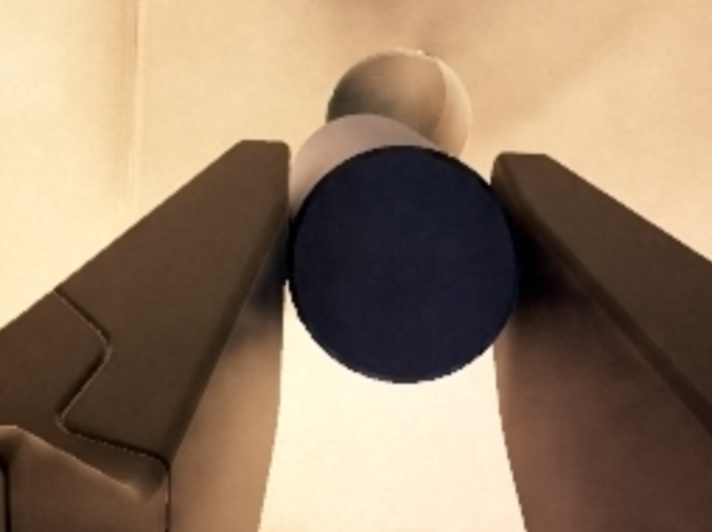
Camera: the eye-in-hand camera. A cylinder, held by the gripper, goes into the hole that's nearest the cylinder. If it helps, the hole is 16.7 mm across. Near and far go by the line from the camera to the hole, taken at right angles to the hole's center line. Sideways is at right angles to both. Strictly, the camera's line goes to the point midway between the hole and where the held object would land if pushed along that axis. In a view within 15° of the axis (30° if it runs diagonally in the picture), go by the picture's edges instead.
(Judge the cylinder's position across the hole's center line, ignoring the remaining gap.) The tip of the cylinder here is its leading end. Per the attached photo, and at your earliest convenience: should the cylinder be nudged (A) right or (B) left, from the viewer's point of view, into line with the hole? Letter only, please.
A
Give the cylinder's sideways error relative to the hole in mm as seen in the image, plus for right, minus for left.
-7.3 mm
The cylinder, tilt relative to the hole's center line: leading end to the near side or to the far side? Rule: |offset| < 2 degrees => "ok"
Far side
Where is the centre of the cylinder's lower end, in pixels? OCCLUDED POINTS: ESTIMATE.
(364, 192)
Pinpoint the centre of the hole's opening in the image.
(398, 121)
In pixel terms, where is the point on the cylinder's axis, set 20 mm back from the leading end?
(376, 214)
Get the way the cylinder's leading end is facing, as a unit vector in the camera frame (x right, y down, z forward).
[0.02, 0.09, 1.00]
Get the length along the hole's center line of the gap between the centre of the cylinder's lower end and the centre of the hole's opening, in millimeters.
18.5
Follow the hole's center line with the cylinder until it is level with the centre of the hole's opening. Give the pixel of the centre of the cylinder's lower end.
(340, 146)
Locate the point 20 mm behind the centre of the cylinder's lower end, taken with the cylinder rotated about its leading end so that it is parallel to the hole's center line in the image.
(397, 257)
